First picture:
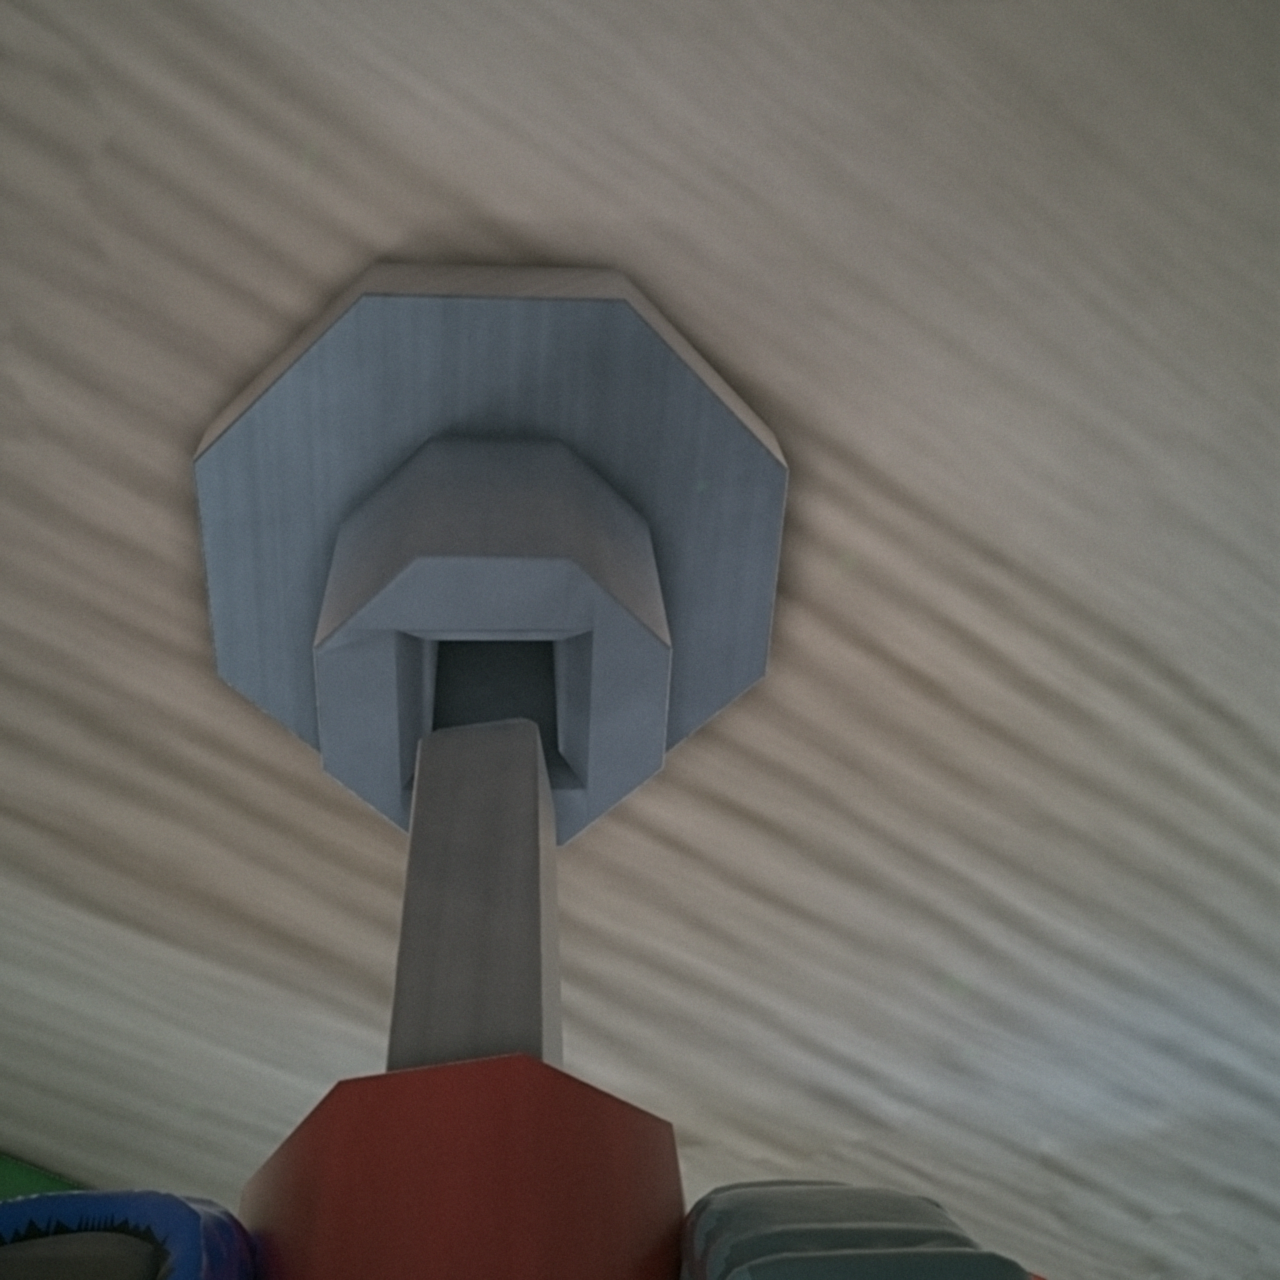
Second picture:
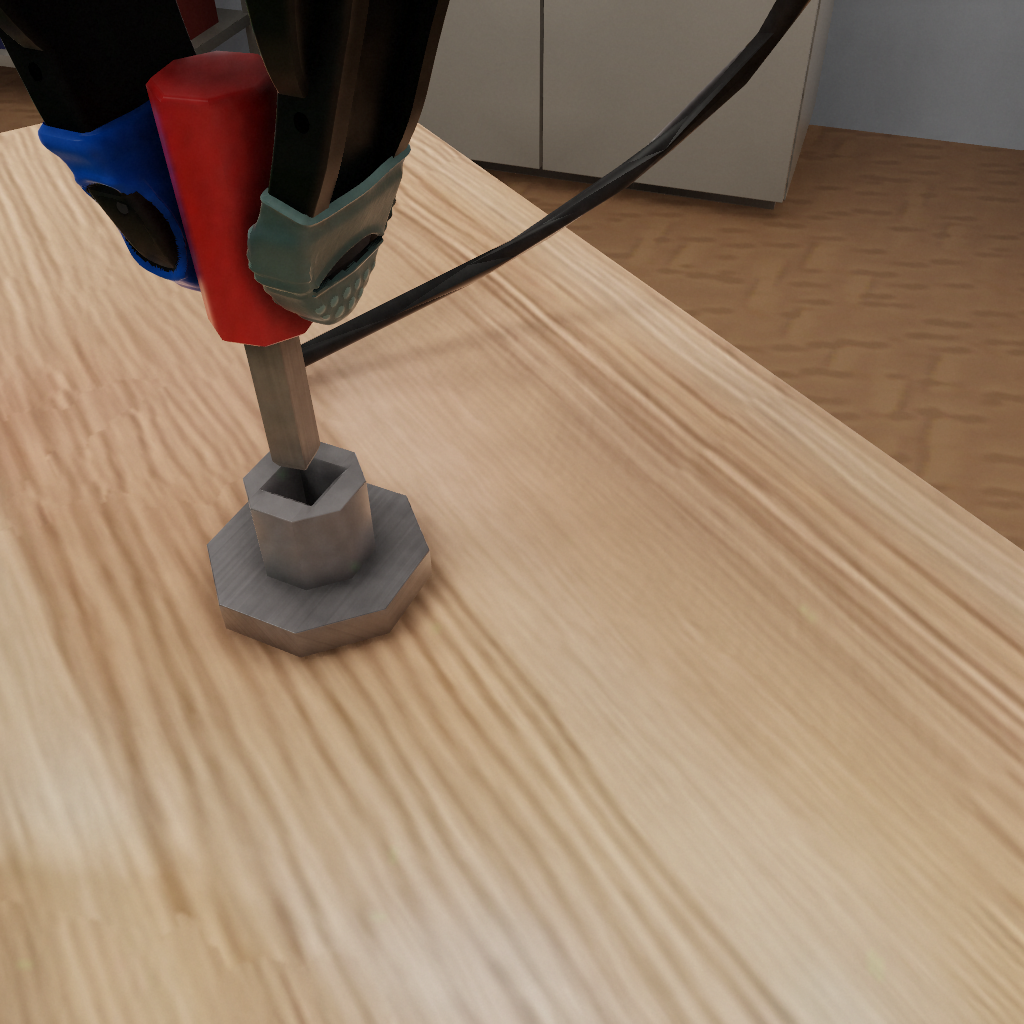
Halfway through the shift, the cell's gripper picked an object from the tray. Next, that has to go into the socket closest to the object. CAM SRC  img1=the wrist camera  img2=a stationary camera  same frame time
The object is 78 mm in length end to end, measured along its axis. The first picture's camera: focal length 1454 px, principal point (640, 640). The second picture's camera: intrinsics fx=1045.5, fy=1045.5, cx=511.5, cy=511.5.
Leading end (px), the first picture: (488, 758)
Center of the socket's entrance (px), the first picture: (494, 712)
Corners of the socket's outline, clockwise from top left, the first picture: (403, 636), (584, 636), (579, 782), (408, 783)
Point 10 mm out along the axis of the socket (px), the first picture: (493, 799)
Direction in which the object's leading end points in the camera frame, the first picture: [-0.07, -0.52, 0.85]
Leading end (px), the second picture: (298, 459)
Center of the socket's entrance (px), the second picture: (304, 478)
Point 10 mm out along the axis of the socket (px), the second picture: (296, 441)
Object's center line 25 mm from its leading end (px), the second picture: (275, 358)
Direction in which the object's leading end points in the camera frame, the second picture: [0.03, 0.72, 0.69]
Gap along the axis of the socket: 5 mm
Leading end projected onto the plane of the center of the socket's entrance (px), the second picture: (302, 478)
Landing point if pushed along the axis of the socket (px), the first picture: (489, 714)
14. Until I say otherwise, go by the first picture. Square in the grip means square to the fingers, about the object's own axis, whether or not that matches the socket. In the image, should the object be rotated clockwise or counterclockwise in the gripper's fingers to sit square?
clockwise
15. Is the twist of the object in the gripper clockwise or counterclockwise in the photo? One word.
counterclockwise
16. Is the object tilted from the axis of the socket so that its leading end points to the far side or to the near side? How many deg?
0.8° to the near side
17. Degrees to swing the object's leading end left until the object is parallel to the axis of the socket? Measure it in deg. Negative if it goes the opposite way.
0.5
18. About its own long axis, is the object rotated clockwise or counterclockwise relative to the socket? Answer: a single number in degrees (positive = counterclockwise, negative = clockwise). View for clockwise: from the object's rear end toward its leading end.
10.3
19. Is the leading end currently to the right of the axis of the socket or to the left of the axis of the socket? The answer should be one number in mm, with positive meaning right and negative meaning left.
0
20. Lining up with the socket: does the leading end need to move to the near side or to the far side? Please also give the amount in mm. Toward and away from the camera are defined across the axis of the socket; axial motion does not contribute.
0 mm
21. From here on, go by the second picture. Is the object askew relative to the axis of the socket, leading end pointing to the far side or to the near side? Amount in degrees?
0.2° to the far side
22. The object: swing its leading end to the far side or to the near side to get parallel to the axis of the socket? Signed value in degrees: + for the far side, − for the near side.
-0.2
